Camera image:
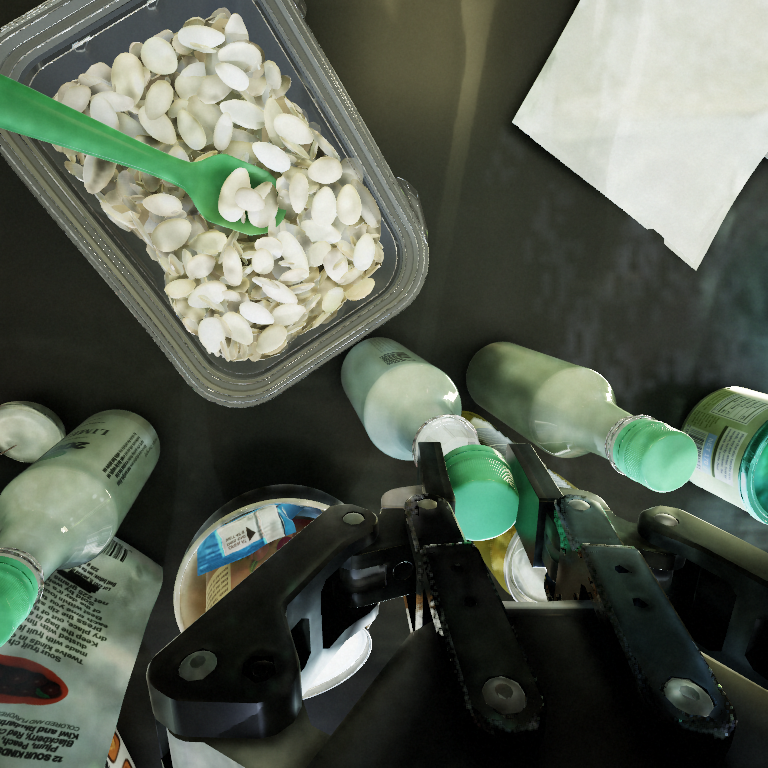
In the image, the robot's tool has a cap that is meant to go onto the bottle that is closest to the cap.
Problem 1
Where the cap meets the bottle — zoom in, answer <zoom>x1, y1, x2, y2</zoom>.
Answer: <zoom>410, 390, 540, 520</zoom>
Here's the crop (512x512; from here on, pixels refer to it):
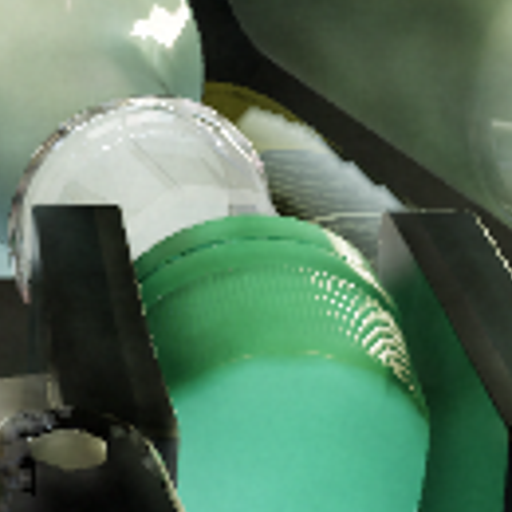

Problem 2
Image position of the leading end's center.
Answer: [242, 334]

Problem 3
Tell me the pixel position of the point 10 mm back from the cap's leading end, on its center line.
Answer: [261, 411]

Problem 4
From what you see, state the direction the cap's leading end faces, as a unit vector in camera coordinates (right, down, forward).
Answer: [0.00, -0.46, 0.89]

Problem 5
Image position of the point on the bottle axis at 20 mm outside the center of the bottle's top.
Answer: [284, 382]

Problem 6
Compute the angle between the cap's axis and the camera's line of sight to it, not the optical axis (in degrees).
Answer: 38

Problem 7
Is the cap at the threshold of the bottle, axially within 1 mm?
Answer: No

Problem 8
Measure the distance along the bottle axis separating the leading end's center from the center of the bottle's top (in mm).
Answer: 10.5

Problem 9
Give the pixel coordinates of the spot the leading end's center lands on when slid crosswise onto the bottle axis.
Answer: [241, 336]

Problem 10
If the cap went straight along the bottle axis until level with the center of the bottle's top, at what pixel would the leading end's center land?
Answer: [199, 289]

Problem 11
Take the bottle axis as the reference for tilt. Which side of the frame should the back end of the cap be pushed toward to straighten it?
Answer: Right

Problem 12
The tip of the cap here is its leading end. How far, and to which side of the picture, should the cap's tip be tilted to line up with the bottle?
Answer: 11° to the left

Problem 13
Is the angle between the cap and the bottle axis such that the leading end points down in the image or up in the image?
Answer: Up
